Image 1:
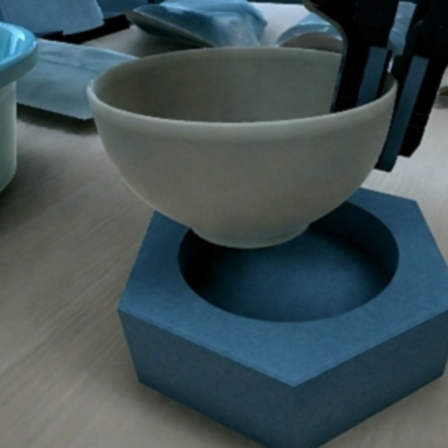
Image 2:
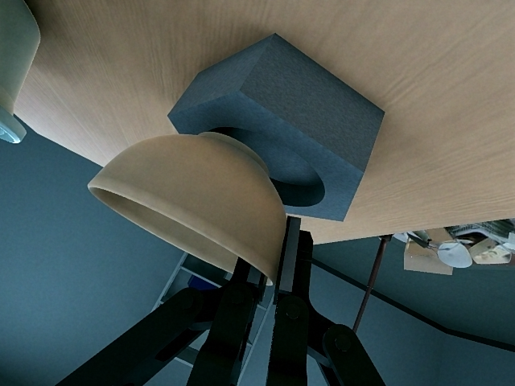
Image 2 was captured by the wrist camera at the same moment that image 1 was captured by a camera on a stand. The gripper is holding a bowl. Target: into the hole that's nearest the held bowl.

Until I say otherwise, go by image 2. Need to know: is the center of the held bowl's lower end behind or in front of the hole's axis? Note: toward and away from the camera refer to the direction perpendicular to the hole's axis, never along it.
In front
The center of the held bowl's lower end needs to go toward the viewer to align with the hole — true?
No
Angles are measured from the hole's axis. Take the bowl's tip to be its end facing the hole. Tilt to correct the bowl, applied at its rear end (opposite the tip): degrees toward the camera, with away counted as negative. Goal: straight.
-3°
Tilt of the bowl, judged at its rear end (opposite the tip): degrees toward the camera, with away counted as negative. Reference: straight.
3°
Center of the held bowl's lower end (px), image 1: (250, 214)
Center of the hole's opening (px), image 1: (288, 245)
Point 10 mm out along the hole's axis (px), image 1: (287, 223)
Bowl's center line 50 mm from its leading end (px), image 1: (244, 84)
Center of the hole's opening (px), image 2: (260, 173)
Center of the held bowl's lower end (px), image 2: (231, 161)
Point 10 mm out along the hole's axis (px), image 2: (254, 186)
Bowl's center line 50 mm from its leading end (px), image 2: (187, 237)
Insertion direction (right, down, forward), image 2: [0.42, -0.84, 0.34]
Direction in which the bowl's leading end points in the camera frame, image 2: [0.41, -0.82, 0.38]
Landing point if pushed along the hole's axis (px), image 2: (235, 154)
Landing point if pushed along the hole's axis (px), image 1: (251, 225)
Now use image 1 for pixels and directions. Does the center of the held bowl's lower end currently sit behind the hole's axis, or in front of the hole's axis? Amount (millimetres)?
Behind, 14.4 mm
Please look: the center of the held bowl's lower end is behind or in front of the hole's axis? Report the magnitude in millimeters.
Behind, 14.4 mm
